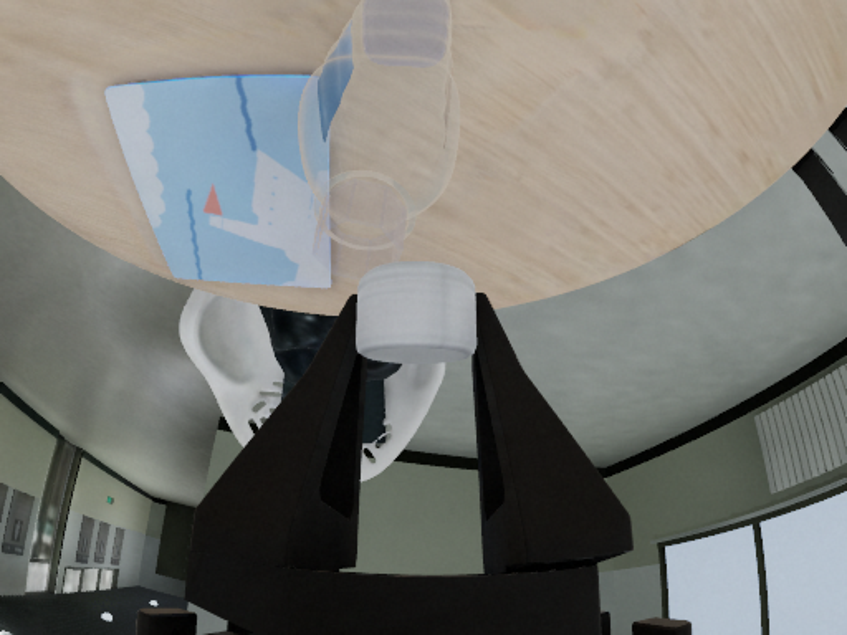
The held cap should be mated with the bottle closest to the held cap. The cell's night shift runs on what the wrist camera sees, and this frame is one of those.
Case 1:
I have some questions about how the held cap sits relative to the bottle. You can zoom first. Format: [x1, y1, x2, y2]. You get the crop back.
[190, 80, 570, 460]
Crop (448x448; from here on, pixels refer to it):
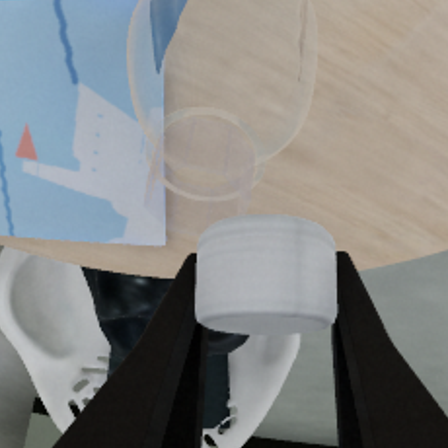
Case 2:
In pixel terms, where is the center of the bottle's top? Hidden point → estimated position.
[195, 203]
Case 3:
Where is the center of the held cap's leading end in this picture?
[266, 235]
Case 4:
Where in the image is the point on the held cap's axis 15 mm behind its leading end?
[265, 297]
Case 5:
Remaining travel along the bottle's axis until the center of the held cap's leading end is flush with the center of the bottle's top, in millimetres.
7.2 mm
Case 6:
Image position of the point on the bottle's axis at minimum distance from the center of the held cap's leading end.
[191, 225]
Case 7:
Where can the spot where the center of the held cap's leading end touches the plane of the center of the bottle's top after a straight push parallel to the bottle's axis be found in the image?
[267, 212]
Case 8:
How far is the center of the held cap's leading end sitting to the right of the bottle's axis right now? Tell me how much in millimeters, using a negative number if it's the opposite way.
17.9
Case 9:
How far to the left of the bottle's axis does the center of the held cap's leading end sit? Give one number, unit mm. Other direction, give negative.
-17.9
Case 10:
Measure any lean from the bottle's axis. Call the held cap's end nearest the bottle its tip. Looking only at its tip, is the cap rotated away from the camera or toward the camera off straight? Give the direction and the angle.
Toward the camera, 20°
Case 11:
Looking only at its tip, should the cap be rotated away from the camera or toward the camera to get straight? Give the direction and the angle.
Away from the camera, 20°
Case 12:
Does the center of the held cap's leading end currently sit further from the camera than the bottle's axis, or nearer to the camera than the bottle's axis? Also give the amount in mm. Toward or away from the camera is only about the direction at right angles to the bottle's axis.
0.6 mm further
